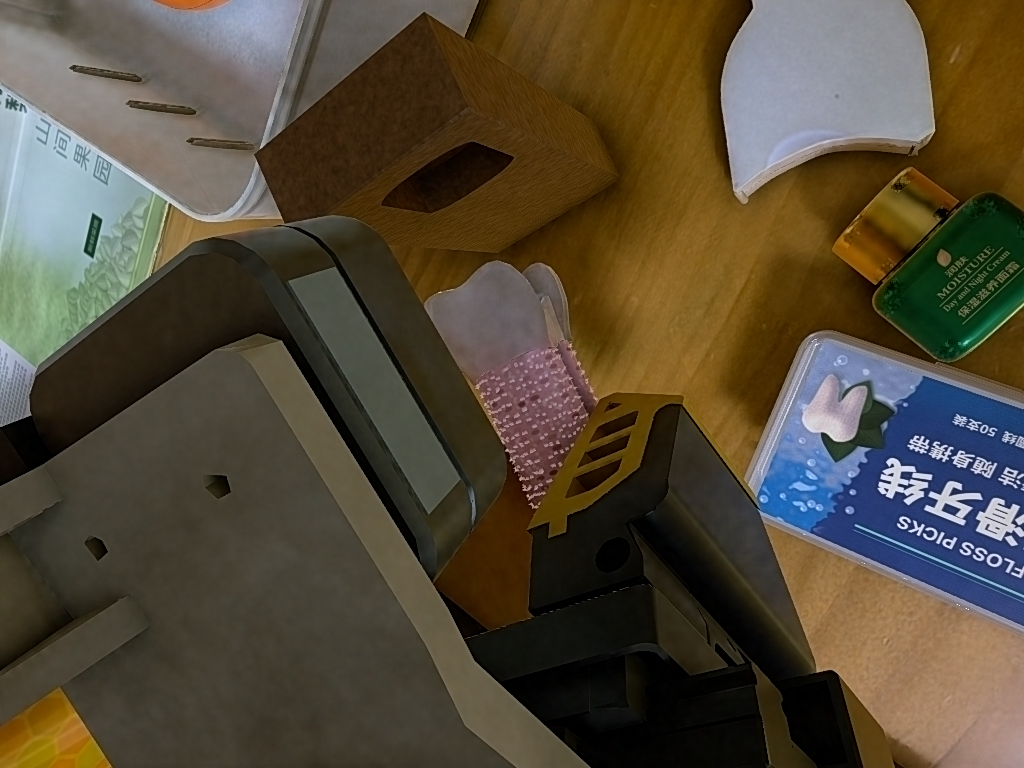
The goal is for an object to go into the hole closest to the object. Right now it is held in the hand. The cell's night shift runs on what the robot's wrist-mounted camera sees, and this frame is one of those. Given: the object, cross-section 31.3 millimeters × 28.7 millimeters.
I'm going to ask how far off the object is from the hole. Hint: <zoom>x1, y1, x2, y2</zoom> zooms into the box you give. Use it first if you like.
<zoom>170, 100, 650, 580</zoom>
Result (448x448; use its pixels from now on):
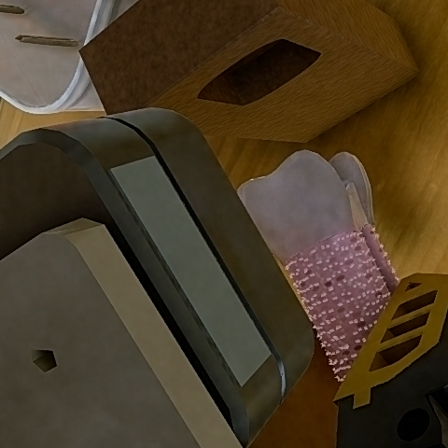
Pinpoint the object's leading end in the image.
[293, 167]
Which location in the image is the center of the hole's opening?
[260, 75]
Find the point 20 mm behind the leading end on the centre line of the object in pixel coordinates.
[324, 234]
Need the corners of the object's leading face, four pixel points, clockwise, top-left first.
[231, 188], [303, 145], [349, 148], [285, 184]
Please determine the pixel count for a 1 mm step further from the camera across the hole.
1.3
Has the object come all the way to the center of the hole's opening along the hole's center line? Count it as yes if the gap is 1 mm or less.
no
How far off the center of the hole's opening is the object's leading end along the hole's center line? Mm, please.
27.4 mm
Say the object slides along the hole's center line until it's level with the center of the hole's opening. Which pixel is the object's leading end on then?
[251, 76]
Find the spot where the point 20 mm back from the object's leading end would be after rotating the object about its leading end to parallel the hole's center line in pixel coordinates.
[324, 234]
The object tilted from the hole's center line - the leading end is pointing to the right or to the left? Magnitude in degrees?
0°
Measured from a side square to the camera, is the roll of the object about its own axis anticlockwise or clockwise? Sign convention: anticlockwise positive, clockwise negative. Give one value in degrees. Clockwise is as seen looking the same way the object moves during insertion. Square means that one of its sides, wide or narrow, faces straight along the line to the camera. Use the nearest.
+23
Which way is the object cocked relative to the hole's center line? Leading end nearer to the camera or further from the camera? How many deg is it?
0°
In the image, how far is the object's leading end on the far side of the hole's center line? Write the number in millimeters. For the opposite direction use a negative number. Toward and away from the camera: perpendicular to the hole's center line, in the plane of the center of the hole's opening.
-2.0
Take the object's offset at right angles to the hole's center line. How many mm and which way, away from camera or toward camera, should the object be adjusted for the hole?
2.0 mm away from the camera.
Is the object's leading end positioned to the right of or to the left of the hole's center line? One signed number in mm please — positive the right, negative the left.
-2.4
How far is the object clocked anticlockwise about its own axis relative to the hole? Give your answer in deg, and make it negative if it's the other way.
-1
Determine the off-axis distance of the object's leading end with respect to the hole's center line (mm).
3.1
